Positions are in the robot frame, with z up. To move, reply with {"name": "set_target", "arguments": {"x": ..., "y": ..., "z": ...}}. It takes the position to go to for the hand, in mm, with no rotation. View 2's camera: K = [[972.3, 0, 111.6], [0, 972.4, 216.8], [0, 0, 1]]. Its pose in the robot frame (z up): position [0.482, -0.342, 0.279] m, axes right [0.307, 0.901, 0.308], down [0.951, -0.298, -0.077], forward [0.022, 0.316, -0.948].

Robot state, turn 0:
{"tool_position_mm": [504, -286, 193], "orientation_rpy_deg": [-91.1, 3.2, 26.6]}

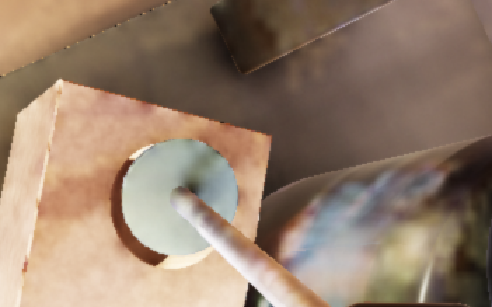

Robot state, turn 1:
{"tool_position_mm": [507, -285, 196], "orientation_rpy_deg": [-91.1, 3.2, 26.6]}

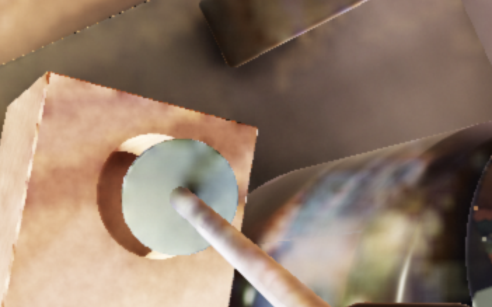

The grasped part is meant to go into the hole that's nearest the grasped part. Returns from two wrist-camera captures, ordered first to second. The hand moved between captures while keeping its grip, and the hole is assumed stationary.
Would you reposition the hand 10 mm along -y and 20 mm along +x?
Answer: {"name": "set_target", "arguments": {"x": 527, "y": -295, "z": 196}}
